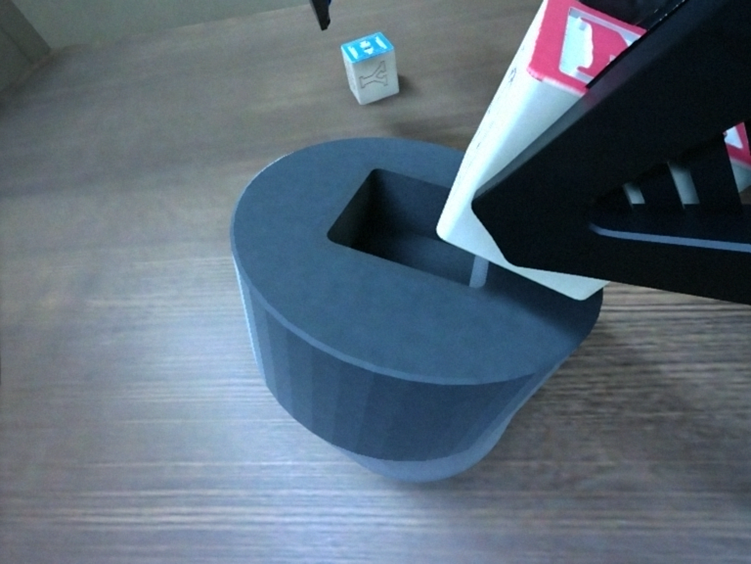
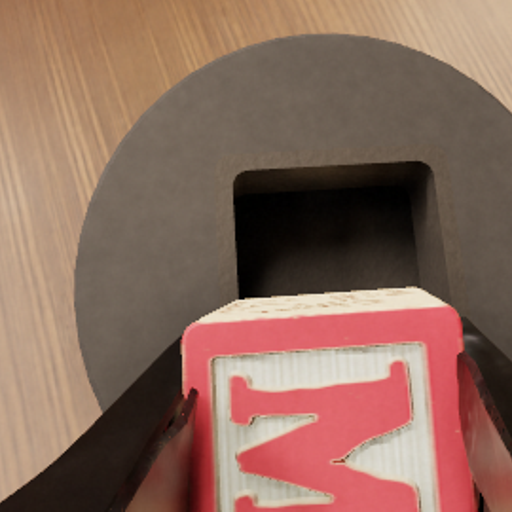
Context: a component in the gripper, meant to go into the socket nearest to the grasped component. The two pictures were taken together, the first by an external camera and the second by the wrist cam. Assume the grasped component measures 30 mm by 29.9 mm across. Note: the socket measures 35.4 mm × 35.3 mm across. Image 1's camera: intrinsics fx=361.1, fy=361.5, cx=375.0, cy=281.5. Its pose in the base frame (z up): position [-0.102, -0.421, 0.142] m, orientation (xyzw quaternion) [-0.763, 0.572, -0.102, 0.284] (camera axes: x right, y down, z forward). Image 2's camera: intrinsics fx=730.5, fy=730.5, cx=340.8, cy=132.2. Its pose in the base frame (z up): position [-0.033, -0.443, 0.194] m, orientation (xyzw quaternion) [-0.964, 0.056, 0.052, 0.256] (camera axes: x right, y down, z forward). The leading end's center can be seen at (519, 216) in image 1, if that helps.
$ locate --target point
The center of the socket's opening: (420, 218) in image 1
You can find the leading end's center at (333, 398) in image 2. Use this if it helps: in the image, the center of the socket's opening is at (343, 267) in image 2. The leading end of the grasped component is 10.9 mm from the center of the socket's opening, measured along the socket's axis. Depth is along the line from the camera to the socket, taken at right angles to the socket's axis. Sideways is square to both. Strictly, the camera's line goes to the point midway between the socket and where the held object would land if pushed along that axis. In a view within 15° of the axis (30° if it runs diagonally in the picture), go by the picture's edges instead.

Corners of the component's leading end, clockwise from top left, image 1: (468, 147), (590, 200), (585, 305), (432, 237)
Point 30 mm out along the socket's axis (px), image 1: (455, 84)
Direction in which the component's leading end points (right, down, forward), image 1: [-0.21, 0.52, 0.83]
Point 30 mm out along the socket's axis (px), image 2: (379, 236)
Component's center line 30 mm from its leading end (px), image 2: (329, 459)
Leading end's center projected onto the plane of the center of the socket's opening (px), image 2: (324, 396)
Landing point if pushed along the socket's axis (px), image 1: (499, 256)
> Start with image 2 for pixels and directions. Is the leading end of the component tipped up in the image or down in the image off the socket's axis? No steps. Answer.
Up
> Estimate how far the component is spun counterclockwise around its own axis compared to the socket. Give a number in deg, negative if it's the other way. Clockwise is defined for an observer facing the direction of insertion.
-1
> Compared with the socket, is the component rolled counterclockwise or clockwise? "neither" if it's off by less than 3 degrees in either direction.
neither
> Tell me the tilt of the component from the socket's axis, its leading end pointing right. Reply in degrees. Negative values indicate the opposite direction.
9
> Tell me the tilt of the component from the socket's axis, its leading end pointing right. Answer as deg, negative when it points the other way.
9
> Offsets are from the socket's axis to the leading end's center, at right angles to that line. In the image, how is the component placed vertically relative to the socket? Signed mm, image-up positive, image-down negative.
-20 mm
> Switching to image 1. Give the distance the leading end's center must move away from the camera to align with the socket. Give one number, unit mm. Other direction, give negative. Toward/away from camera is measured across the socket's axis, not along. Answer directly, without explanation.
4
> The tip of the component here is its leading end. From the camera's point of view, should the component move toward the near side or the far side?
Toward the far side.
